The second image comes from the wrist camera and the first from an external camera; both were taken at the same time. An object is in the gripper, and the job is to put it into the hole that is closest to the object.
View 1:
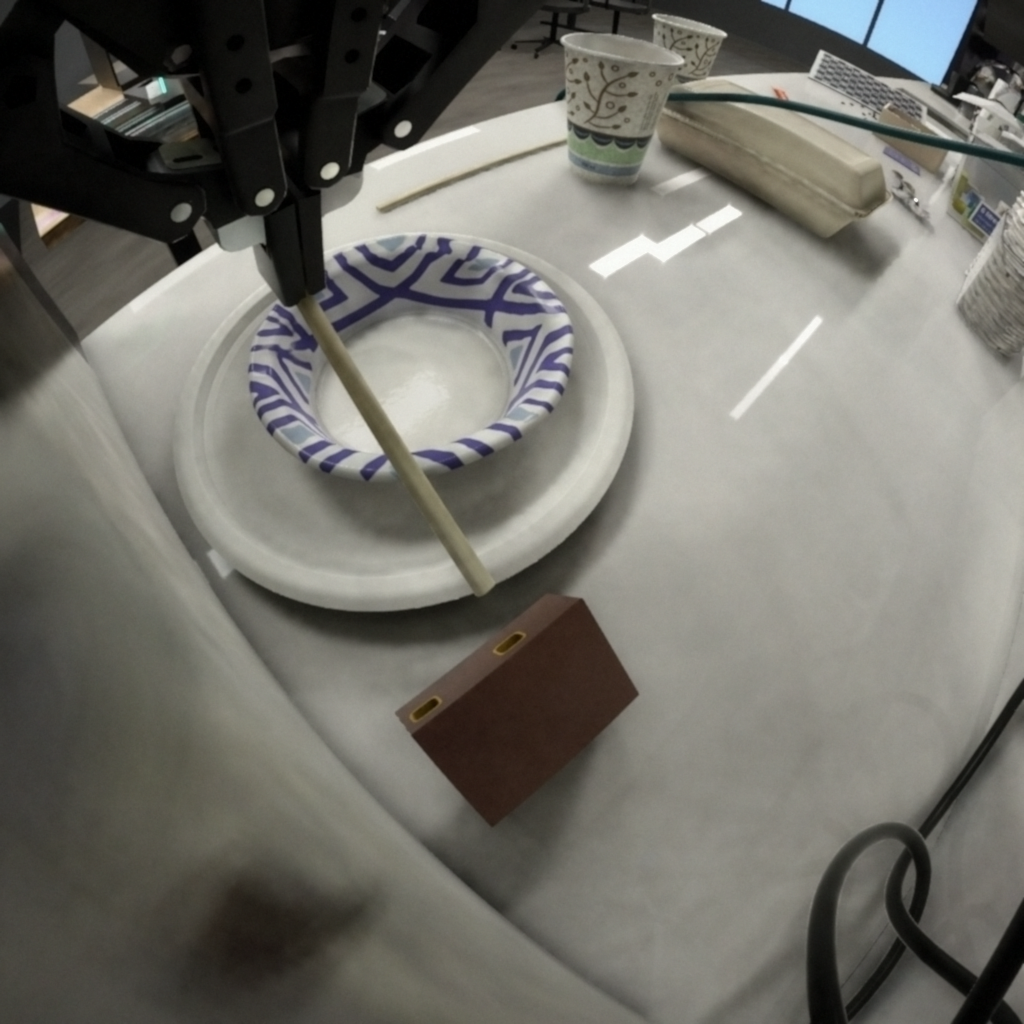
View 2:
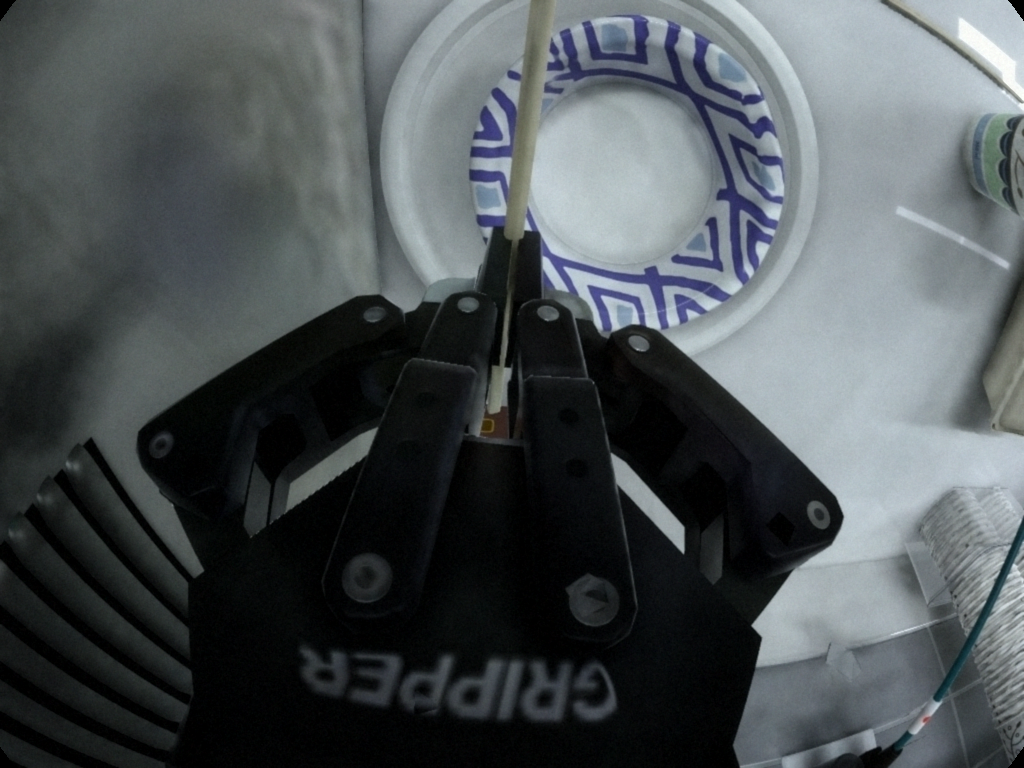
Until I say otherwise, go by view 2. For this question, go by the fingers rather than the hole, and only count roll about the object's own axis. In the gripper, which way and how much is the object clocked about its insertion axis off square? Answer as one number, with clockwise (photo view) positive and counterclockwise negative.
-21.3°
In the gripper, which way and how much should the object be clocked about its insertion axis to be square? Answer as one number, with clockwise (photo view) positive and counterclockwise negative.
21.3°
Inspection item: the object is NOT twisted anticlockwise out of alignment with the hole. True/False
False
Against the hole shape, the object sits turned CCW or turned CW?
CCW
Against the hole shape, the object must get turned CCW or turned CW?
CW
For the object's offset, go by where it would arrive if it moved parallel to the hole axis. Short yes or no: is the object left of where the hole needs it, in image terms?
No
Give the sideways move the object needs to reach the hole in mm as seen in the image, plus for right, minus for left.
-3.6 mm
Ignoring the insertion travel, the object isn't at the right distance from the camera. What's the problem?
It's too far from the camera.
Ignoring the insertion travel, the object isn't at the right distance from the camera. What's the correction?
Bring it closer to the camera.
